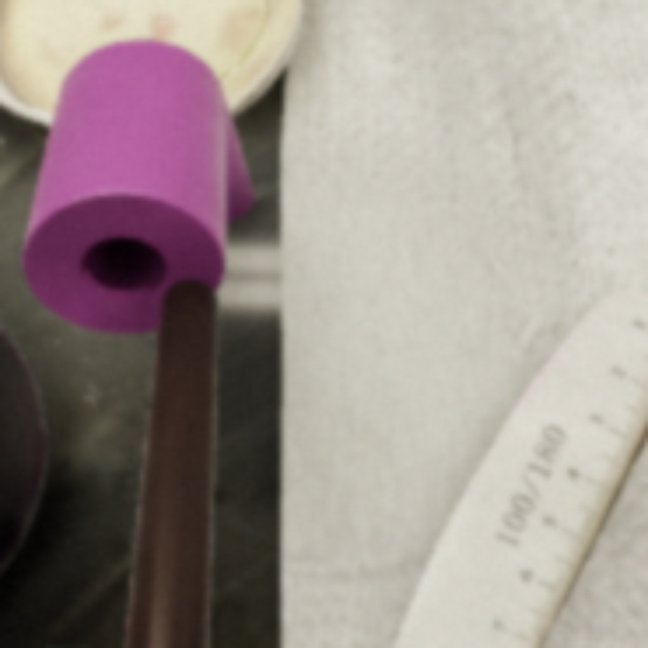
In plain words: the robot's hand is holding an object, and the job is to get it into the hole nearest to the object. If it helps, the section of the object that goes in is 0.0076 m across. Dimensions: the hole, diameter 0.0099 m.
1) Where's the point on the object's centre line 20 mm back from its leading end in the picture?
[180, 429]
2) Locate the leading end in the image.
[191, 290]
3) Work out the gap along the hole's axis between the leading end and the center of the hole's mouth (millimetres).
0
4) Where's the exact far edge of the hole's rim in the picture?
[122, 298]
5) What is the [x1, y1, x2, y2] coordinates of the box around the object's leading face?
[165, 273, 217, 306]
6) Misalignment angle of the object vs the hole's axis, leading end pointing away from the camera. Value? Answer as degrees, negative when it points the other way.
-6
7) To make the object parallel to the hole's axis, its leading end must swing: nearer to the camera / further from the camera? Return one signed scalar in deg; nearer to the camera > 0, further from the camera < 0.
-6
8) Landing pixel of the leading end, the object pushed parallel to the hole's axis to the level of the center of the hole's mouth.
[191, 289]
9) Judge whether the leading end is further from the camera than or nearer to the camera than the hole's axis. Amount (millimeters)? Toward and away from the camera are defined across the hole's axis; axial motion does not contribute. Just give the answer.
3 mm further
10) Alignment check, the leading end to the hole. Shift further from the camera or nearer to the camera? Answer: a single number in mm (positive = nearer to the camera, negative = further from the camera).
3
